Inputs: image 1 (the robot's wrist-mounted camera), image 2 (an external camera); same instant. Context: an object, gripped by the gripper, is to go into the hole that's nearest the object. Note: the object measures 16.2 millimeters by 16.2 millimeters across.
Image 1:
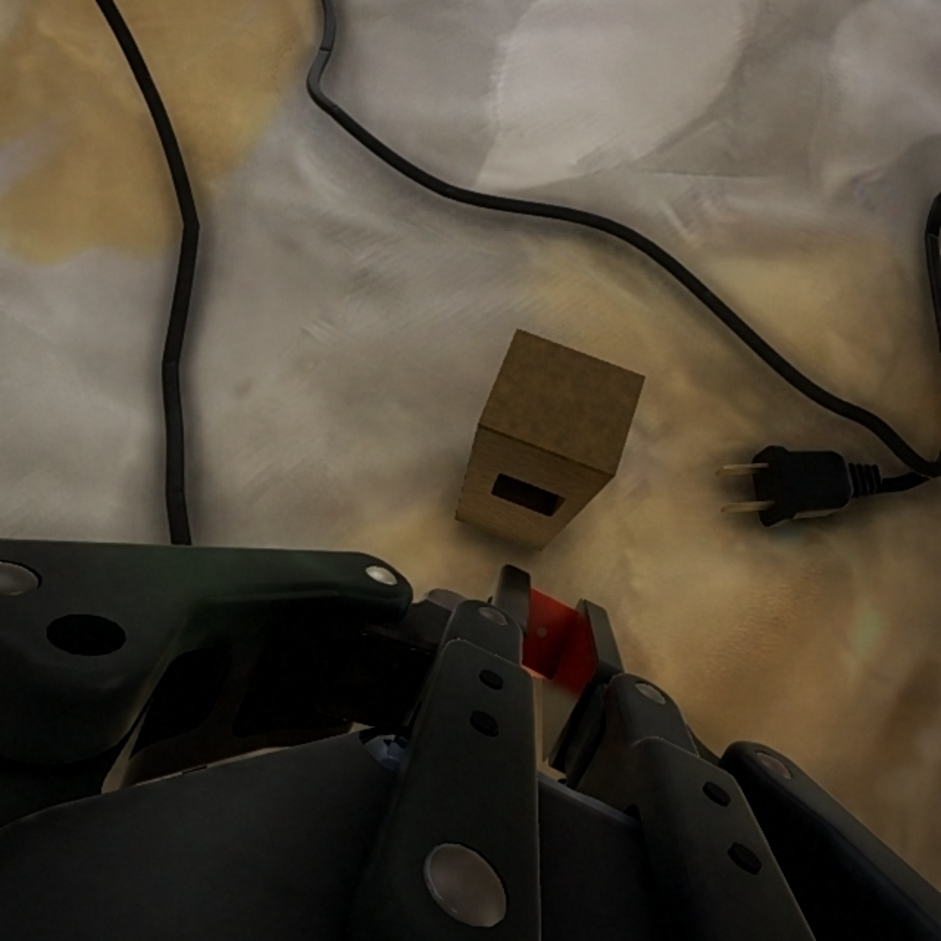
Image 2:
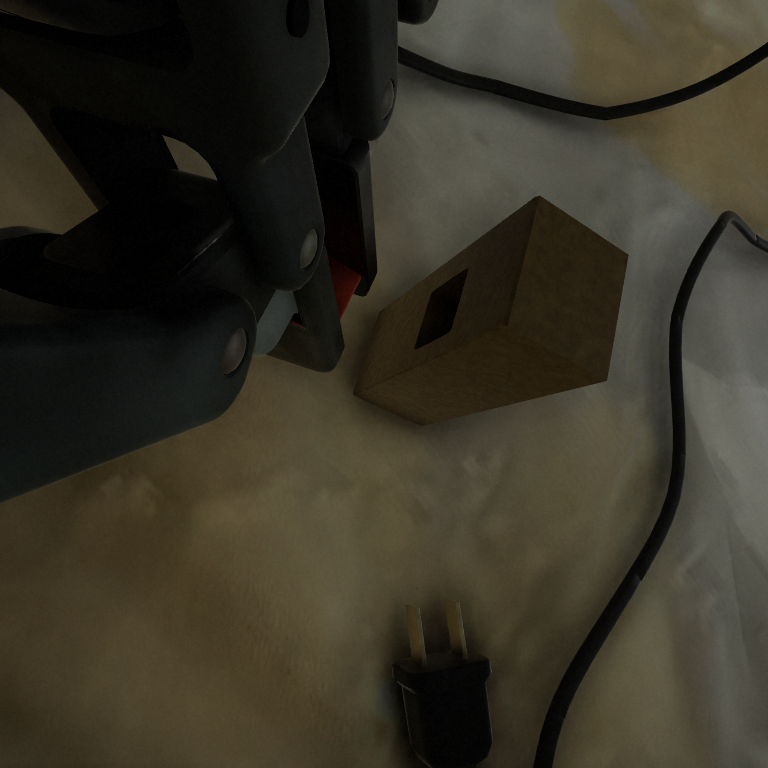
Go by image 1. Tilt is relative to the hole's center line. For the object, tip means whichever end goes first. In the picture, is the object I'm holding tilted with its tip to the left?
No
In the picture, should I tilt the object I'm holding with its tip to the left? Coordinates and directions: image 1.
Yes
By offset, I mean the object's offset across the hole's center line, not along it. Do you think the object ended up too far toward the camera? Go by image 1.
No
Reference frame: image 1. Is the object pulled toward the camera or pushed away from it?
pushed
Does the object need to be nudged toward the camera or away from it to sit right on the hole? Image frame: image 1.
Toward it
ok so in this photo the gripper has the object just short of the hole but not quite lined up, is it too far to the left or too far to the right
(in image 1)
too far to the right
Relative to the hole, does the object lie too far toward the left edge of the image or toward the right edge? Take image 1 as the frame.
It lies too far toward the right edge.
